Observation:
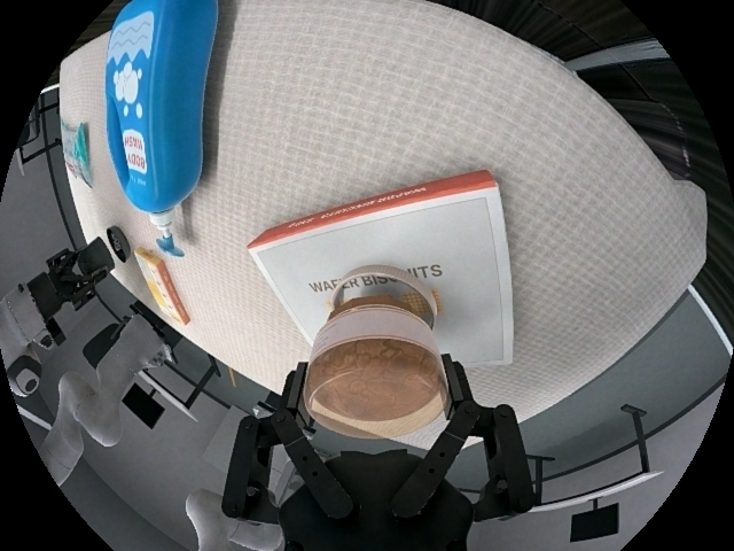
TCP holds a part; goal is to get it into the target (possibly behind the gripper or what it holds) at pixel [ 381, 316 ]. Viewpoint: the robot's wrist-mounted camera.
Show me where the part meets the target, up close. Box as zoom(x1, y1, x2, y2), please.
zoom(290, 210, 530, 450)
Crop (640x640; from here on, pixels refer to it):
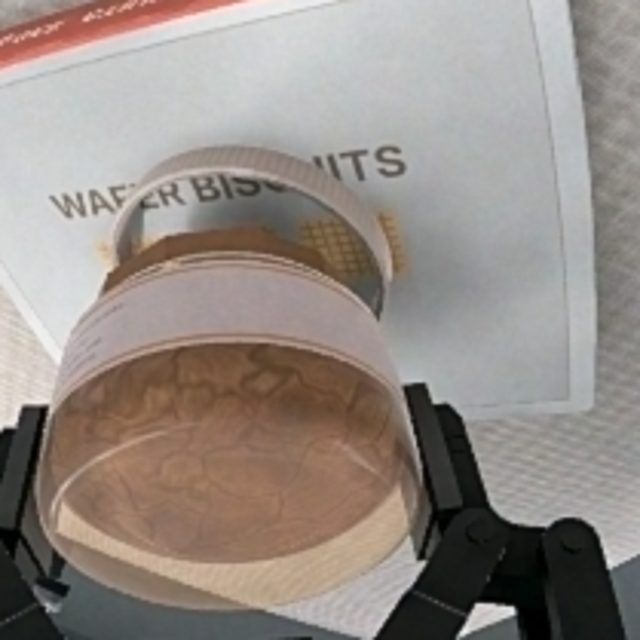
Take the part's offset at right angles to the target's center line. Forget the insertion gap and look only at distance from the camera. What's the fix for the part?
Move it toward the camera.
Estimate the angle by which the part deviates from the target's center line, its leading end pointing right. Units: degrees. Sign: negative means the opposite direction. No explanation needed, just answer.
-13
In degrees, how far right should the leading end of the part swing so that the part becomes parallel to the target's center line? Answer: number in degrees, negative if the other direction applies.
+13
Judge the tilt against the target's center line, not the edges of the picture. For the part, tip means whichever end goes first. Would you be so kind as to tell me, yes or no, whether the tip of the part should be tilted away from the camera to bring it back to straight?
No
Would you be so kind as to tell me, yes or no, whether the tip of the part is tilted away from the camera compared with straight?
Yes
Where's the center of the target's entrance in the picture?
(243, 284)
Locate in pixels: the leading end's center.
(225, 341)
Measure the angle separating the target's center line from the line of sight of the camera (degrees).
47 deg
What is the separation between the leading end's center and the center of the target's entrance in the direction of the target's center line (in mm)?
19 mm
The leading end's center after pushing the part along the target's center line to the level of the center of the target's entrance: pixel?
(241, 294)
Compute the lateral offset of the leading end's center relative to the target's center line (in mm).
4 mm
